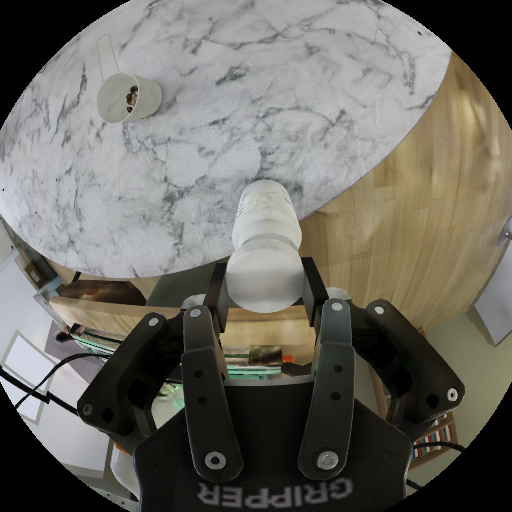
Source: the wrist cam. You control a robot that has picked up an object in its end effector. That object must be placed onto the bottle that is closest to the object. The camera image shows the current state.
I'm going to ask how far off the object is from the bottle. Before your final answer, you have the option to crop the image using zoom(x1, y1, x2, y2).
zoom(200, 200, 320, 320)
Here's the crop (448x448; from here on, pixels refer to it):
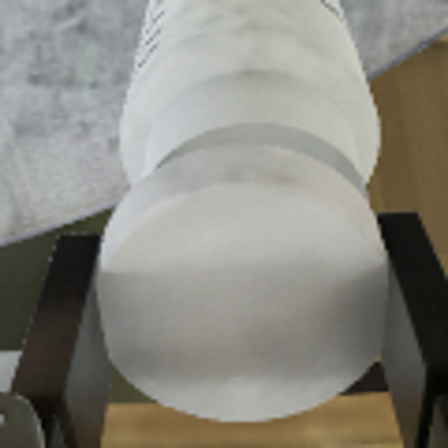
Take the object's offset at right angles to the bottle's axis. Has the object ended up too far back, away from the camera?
Yes
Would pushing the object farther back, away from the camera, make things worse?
Yes
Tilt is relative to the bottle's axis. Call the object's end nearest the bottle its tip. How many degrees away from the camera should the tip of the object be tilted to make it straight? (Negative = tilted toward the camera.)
-8°
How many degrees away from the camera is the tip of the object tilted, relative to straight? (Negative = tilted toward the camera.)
8°
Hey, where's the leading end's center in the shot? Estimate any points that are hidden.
(242, 271)
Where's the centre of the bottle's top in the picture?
(254, 221)
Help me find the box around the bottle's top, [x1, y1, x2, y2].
[138, 123, 370, 301]
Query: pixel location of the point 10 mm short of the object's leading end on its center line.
(243, 309)
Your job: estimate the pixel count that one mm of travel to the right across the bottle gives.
5.7
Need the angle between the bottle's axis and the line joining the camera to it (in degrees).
40°
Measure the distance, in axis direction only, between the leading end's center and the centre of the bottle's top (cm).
1.06 cm
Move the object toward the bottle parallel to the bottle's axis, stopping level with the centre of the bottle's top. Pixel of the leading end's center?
(241, 229)
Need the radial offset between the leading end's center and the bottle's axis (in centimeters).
0.28 cm
